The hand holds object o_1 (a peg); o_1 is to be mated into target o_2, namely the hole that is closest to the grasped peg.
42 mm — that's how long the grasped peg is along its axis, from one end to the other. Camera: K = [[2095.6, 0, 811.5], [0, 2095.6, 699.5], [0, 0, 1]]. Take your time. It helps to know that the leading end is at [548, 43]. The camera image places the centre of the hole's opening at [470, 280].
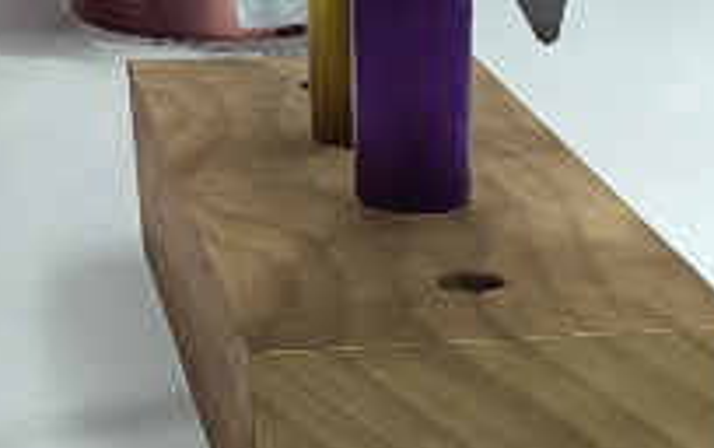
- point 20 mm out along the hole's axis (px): [467, 56]
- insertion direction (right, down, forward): [-0.07, 0.88, 0.48]
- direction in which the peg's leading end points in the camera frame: [0.08, 0.82, 0.56]
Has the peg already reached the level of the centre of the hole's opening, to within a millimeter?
no
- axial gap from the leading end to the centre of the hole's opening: 22 mm
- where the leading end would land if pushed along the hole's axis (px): [547, 284]
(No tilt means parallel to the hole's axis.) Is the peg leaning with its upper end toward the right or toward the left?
Its upper end is leaning toward the left.
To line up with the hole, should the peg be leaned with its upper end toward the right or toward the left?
Its upper end should be leaned toward the right.
